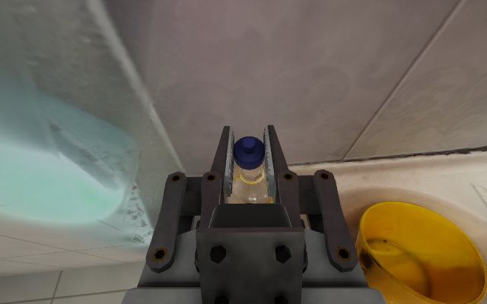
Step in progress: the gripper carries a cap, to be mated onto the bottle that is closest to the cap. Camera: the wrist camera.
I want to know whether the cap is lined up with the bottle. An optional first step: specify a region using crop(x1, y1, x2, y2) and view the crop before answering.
crop(180, 110, 280, 210)
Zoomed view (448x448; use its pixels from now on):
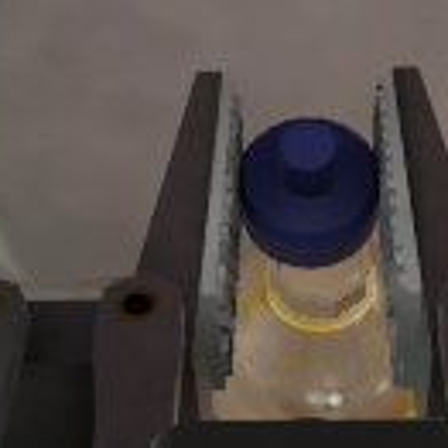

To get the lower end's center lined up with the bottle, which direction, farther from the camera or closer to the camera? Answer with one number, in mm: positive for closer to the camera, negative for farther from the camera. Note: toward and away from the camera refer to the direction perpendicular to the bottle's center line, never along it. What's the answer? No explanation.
2.9

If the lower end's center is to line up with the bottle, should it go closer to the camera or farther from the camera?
closer

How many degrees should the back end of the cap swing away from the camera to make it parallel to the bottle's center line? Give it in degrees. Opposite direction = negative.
6

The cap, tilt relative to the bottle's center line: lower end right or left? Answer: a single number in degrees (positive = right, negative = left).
1
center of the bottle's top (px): [320, 258]
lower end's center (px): [309, 204]
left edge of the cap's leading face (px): [240, 204]
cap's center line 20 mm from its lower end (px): [307, 151]
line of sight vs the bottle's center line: 28°
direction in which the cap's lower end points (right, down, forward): [0.04, 0.45, 0.89]
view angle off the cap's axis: 26°
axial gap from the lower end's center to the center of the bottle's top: 14.8 mm
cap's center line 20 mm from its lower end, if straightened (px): [309, 140]
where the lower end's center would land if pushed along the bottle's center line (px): [309, 244]
